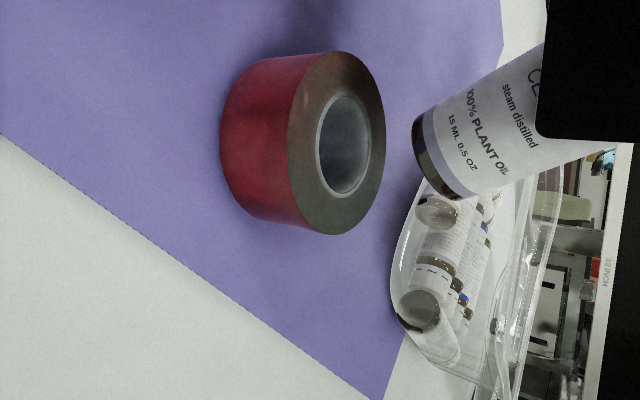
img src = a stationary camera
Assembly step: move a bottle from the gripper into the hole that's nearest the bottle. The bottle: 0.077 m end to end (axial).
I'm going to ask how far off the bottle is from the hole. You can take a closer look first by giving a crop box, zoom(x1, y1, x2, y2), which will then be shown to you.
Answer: zoom(240, 0, 630, 390)
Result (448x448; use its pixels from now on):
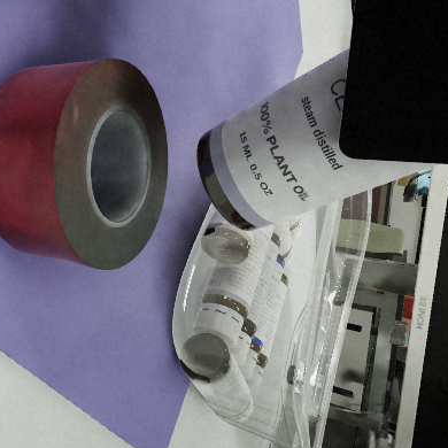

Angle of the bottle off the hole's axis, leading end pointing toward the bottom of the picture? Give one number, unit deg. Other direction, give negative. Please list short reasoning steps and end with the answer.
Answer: Leading end at (227, 182)
20 mm back along its center line: (321, 138)
If it were straight, that would be at (332, 187)
The difference has a component of 48.6 px toward the top of the picture
At about 5.46 px/mm, that's 48.6 / 5.46 = 8.9 mm
Its tail end leans asin(8.9 / 20) = 26° that way, so its leading end points toward the bottom of the picture
=> 26

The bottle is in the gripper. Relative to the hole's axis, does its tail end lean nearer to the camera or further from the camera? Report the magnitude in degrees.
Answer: 10° nearer

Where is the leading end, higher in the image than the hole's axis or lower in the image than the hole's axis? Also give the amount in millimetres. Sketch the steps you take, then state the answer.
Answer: Leading end at (227, 182), hole at (121, 167)
Gap along the axis ≈ 26.6 mm
Pushed straight in, it lands at (122, 176)
Its miss has a component of 9.2 px toward the bottom of the picture
Scale that way ≈ 4.06 px/mm
Offset = 9.2 / 4.06 = 2.3 mm
=> 2.3 mm lower

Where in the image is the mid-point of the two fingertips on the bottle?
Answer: (431, 136)

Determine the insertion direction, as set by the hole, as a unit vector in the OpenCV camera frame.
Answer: [-0.81, -0.11, 0.58]

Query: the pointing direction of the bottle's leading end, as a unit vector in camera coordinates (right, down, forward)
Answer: [-0.65, 0.33, 0.69]

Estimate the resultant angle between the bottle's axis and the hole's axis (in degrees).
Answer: 28
